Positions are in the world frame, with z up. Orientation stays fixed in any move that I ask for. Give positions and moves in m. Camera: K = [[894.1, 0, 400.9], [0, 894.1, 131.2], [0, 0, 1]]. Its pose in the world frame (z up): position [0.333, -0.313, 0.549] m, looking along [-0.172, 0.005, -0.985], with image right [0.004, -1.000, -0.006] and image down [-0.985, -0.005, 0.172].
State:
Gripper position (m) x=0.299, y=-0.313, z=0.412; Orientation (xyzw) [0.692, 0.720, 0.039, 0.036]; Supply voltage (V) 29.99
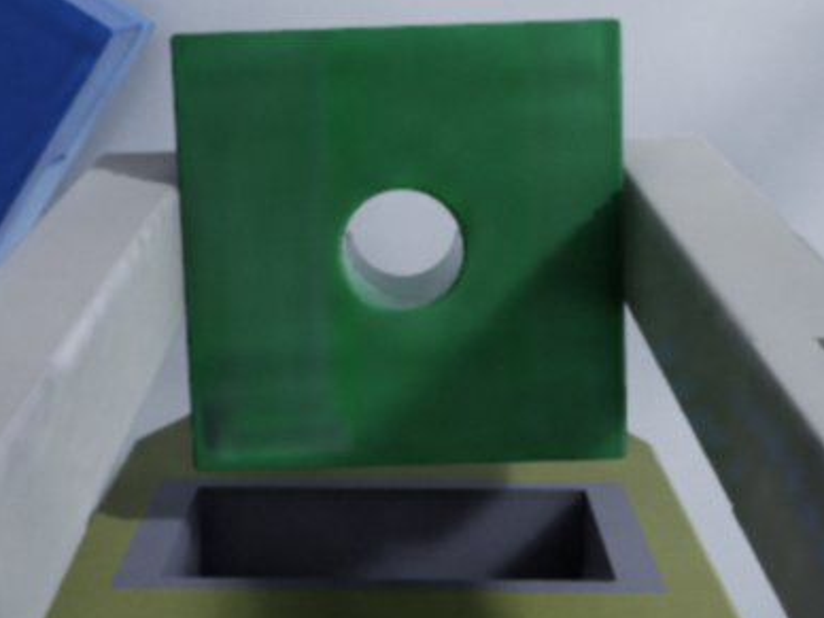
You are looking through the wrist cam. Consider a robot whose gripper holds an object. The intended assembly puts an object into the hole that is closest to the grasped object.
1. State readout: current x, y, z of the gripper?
x=0.299, y=-0.313, z=0.412
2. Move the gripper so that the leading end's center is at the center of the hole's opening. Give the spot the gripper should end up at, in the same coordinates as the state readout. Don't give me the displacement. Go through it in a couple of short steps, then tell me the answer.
Now at x=0.299, y=-0.313, z=0.412
Move by x=-0.012, y=0.003, z=0.005
x: 0.299 - 0.012 = 0.287
y: -0.313 + 0.003 = -0.310
z: 0.412 + 0.005 = 0.417
So: x=0.287, y=-0.310, z=0.417
